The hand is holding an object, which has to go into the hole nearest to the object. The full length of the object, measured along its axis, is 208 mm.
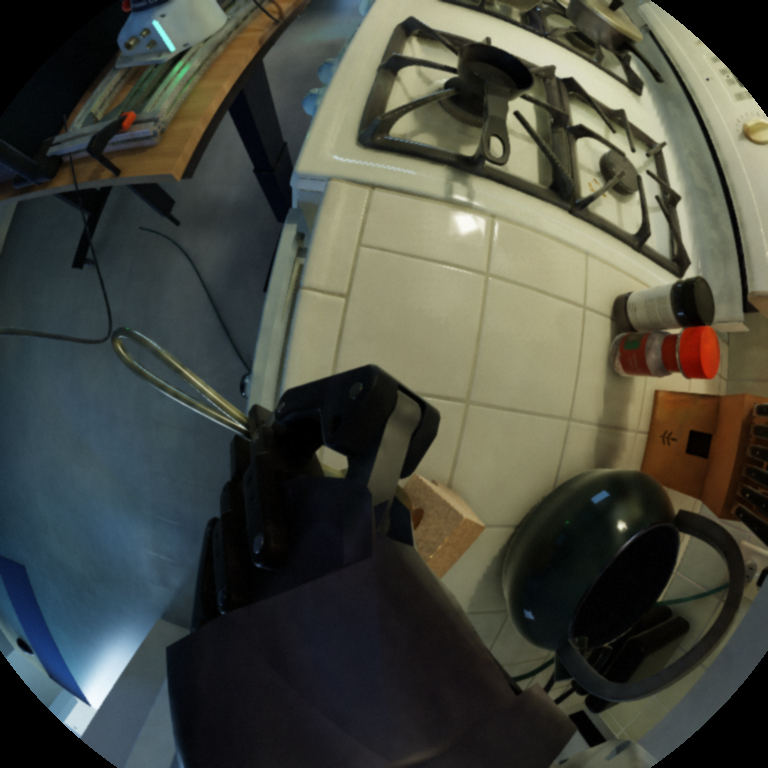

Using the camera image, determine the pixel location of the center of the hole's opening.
[405, 526]
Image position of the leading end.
[409, 515]
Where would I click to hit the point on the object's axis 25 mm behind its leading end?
[379, 501]
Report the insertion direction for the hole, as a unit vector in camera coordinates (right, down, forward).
[0.59, 0.52, 0.62]
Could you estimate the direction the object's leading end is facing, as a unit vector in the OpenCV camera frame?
[0.78, 0.54, 0.32]
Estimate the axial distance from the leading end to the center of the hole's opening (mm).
5
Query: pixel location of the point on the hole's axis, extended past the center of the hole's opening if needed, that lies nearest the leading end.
[401, 525]
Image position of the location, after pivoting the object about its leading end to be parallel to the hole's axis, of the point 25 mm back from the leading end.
[387, 506]
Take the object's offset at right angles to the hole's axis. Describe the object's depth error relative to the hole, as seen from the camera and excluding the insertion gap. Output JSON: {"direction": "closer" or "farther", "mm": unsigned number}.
{"direction": "closer", "mm": 4}
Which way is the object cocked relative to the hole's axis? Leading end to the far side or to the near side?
Near side
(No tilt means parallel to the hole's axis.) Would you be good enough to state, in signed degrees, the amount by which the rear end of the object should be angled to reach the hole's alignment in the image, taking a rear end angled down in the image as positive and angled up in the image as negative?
+3°
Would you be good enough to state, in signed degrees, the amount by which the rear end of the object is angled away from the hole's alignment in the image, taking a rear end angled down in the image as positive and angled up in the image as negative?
-3°
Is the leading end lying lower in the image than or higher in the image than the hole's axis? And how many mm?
8 mm higher
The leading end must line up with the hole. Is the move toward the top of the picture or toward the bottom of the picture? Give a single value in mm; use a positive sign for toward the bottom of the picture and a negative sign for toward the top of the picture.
8
